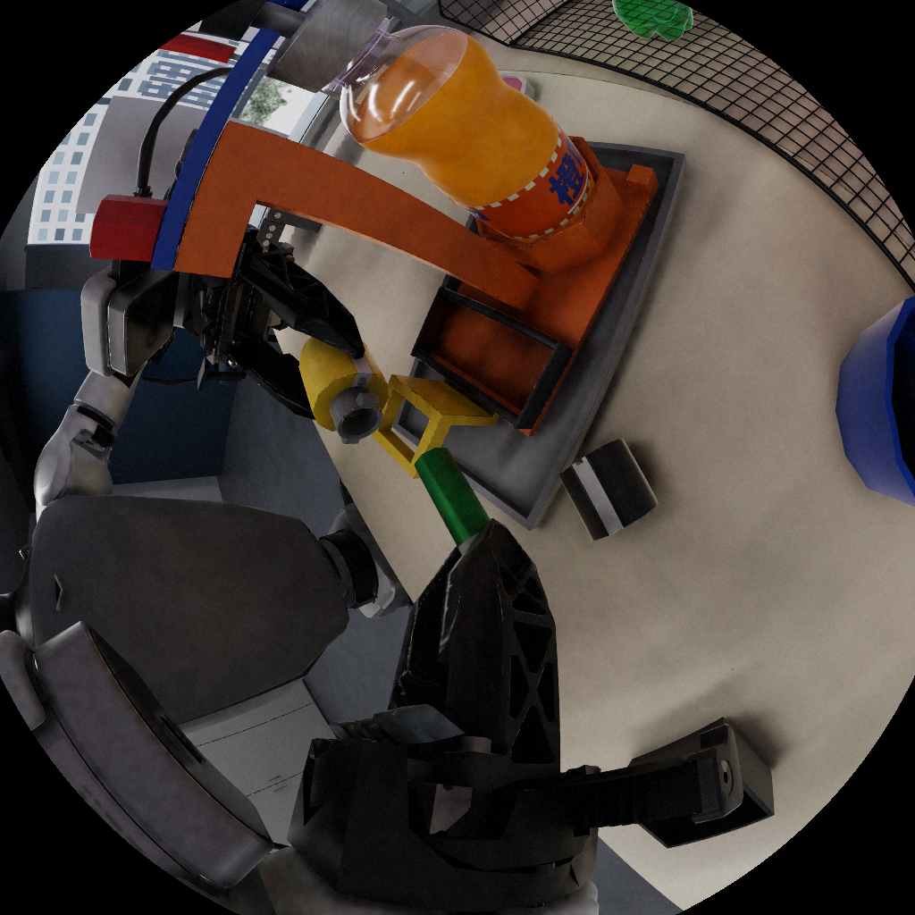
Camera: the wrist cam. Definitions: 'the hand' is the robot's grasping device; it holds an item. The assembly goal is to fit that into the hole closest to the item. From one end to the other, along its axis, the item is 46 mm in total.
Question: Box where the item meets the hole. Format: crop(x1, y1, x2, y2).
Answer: crop(310, 340, 540, 570)
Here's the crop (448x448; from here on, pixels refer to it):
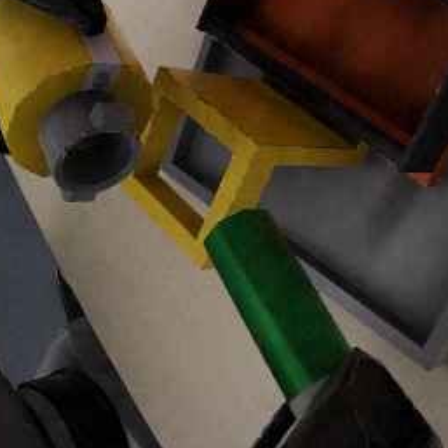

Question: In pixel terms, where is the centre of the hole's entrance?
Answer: [98, 163]

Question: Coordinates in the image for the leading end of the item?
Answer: [235, 229]

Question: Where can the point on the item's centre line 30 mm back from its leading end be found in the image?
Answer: [309, 359]

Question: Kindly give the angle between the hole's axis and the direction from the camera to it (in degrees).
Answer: 51.2°

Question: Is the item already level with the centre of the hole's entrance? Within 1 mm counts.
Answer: No

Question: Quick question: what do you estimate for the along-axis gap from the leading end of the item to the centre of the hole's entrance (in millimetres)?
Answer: 27 mm

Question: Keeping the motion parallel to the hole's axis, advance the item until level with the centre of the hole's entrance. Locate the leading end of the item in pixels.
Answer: [182, 134]

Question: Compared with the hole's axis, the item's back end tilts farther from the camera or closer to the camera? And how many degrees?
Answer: Closer, 0.2°

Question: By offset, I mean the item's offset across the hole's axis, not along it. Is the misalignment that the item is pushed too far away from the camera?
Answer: Yes

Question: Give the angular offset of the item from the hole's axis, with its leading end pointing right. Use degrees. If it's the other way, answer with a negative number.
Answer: 0.3
